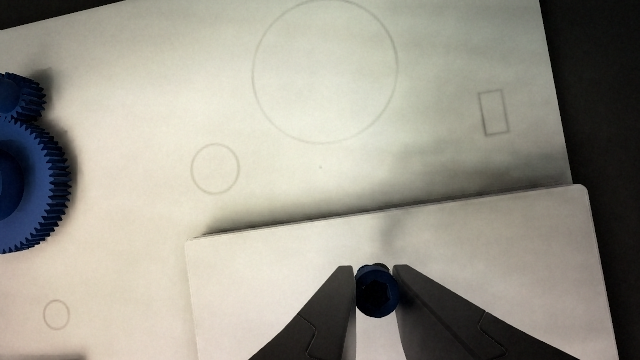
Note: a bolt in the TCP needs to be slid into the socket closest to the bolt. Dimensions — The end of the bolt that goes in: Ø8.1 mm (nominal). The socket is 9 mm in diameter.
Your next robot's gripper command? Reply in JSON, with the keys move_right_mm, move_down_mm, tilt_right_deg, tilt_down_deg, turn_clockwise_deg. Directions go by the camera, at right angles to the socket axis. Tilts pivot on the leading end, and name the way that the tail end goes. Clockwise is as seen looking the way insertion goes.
{"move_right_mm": 3.9, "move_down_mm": 1.9, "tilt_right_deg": -6, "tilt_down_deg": 4, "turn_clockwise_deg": 0}
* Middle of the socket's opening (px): (378, 275)
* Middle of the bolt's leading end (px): (367, 276)
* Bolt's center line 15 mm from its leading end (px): (371, 284)
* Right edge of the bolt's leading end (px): (379, 276)
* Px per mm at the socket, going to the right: 2.7
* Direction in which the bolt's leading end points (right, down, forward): [0.05, 0.10, 0.99]
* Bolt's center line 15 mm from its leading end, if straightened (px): (366, 287)
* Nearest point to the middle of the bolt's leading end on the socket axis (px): (379, 282)
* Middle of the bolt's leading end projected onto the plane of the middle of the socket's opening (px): (368, 269)
